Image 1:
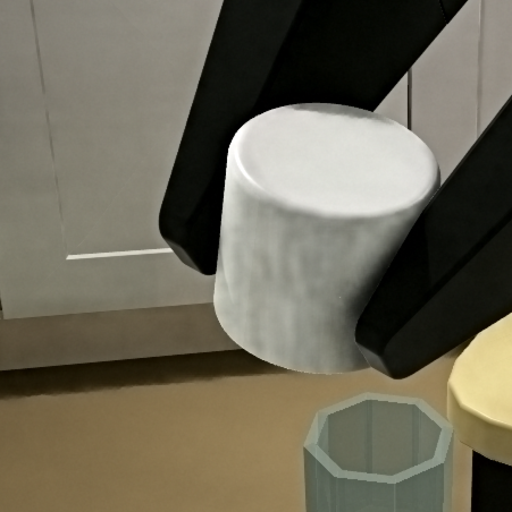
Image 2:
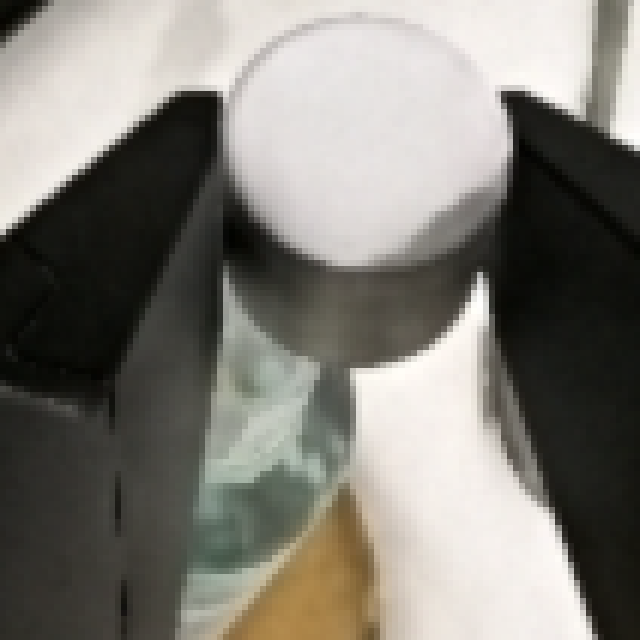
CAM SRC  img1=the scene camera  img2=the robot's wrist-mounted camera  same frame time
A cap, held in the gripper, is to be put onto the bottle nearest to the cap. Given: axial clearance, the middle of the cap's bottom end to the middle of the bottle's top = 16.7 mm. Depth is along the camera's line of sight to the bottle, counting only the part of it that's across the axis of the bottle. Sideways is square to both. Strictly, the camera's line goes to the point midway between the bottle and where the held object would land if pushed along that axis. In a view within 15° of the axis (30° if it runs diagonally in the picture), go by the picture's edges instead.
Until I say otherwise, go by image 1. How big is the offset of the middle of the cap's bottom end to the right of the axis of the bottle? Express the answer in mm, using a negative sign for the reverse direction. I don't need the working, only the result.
-7
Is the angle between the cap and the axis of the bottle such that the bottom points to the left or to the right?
Left
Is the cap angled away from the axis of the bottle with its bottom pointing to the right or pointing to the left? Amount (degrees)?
7 deg left
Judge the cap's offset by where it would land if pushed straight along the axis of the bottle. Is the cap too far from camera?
Yes
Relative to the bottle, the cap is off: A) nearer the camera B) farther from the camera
B
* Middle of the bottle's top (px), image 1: [379, 436]
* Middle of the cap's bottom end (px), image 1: [317, 308]
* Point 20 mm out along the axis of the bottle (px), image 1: [378, 297]
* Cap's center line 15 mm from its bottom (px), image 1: [331, 203]
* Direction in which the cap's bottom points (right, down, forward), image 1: [-0.23, 0.75, 0.62]
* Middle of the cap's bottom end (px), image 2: [350, 245]
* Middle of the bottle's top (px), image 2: [245, 326]
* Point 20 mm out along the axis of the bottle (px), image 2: [279, 246]
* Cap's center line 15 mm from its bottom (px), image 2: [361, 168]
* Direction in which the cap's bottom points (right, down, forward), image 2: [0.00, 0.54, 0.84]
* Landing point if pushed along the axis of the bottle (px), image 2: [314, 310]
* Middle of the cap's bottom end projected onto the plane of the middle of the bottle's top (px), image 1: [321, 423]
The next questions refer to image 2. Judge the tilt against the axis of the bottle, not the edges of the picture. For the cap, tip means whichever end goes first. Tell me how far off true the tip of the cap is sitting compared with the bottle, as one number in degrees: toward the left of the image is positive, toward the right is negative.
-9°
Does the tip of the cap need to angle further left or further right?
Further left
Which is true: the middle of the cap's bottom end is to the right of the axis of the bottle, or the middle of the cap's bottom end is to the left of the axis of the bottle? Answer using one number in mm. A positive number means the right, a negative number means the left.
6
